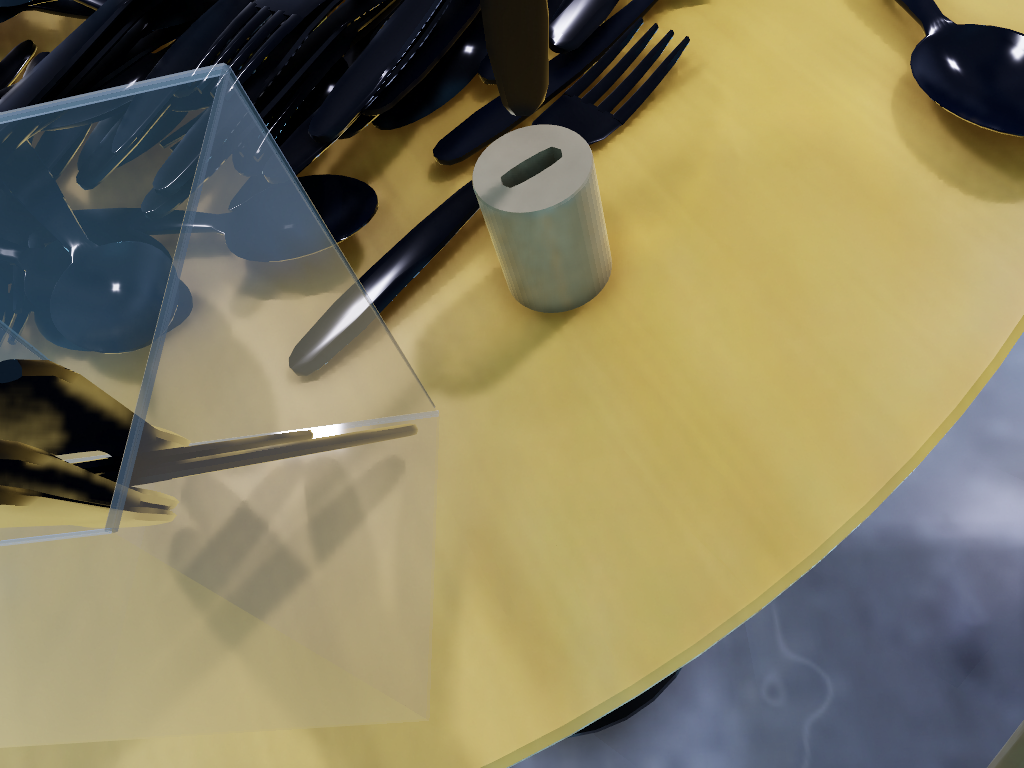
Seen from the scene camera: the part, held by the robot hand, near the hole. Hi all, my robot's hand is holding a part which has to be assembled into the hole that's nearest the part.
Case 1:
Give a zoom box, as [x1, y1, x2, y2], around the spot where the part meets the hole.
[430, 0, 710, 280]
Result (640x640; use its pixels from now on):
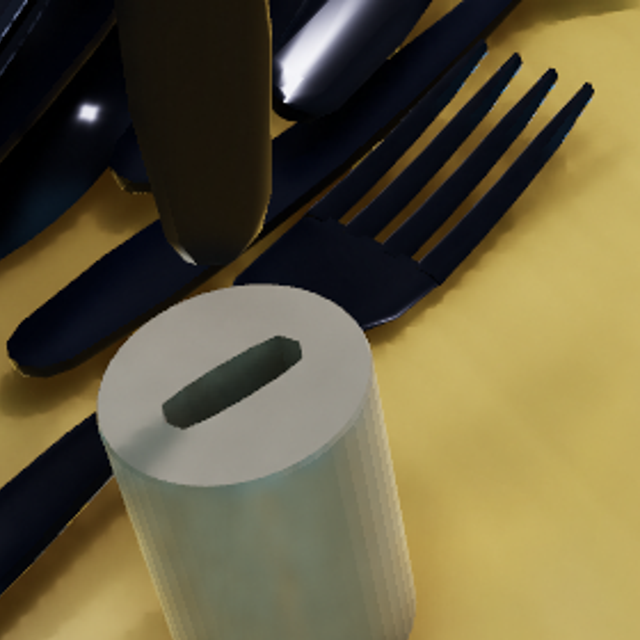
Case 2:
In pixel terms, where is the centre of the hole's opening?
(231, 381)
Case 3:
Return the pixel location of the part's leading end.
(226, 252)
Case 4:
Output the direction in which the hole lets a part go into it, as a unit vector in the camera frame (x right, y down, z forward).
[0.21, 0.52, 0.83]
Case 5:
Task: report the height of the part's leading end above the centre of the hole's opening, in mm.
13 mm
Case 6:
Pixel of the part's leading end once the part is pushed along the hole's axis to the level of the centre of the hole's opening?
(251, 355)
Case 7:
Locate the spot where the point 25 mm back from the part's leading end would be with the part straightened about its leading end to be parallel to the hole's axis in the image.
(165, 9)
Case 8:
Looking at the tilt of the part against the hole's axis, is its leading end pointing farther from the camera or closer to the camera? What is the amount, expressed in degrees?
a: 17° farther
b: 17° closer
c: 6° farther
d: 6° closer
c
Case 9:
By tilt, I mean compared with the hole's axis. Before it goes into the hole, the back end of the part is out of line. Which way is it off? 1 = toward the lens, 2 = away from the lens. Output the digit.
1
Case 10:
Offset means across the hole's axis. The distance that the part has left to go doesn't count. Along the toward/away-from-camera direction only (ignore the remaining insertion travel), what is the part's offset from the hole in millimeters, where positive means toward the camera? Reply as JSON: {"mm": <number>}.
{"mm": -3}
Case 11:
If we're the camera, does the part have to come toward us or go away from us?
toward us
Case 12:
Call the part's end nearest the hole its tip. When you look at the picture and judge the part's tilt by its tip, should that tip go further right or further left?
The tip should go further right.
